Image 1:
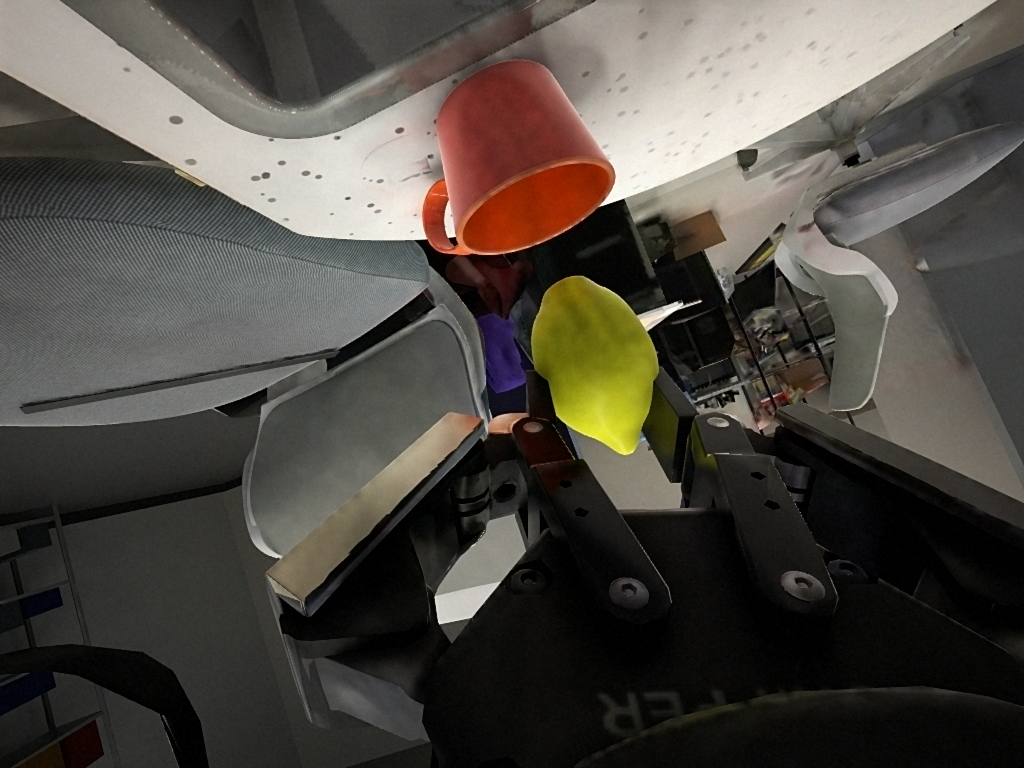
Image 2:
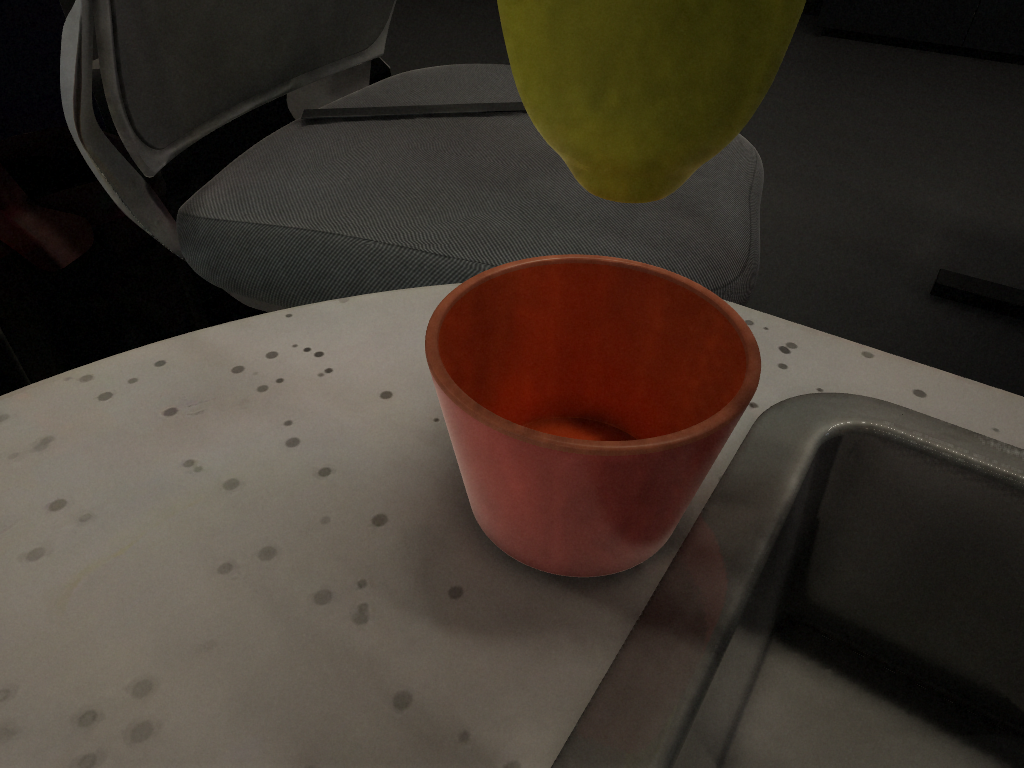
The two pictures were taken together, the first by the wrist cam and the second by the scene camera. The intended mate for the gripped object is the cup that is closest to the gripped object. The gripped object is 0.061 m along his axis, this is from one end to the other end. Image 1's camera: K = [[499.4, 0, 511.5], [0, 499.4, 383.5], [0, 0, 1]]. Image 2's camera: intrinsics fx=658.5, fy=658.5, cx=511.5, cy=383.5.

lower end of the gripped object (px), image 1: [563, 280]
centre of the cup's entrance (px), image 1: [536, 214]
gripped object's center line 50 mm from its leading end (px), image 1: [616, 421]
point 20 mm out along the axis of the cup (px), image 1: [557, 266]
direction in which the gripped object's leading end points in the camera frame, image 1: [-0.34, -0.94, 0.04]
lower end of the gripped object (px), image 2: [629, 195]
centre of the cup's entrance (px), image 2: [590, 332]
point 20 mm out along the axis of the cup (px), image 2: [602, 227]
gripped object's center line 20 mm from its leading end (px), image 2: [640, 44]
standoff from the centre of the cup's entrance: 26.3 mm
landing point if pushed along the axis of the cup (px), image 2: [609, 340]
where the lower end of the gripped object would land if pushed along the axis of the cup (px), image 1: [535, 209]
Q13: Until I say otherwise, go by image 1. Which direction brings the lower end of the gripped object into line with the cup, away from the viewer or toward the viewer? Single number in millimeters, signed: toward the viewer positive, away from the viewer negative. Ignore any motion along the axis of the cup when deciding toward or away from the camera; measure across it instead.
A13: -3.9
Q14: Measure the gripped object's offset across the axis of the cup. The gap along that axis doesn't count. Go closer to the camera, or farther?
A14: Farther.
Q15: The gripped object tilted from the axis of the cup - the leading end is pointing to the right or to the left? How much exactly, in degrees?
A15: right, 1°
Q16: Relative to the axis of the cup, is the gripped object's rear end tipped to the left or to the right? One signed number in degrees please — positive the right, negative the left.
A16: -1
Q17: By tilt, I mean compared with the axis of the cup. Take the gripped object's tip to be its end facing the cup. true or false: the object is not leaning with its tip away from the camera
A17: true
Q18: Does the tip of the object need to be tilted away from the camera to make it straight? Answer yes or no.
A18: yes
